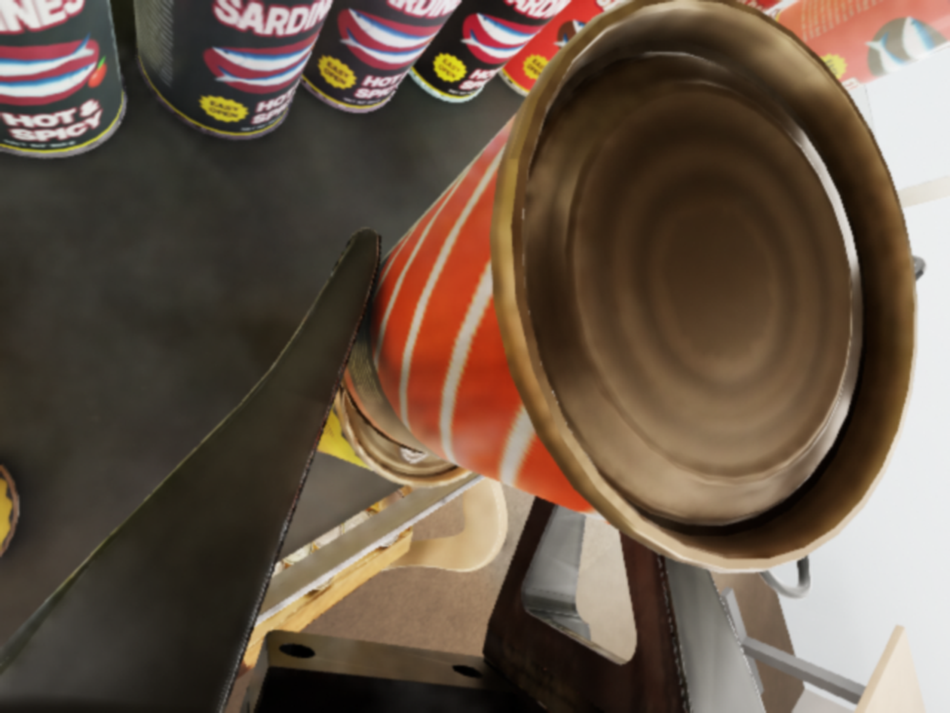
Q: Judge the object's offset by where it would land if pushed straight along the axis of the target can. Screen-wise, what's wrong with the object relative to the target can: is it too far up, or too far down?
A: It's too far up on the screen.
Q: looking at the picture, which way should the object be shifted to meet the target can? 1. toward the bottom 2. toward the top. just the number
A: 1
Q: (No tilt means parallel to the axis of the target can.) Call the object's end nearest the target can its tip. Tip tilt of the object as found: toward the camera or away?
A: As found, the tip is tilted 9° away from the camera.
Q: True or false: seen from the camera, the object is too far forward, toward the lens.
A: True
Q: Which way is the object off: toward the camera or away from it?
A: Toward the camera, 1.2 mm.
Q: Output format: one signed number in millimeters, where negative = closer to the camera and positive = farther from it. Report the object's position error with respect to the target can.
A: -1.2
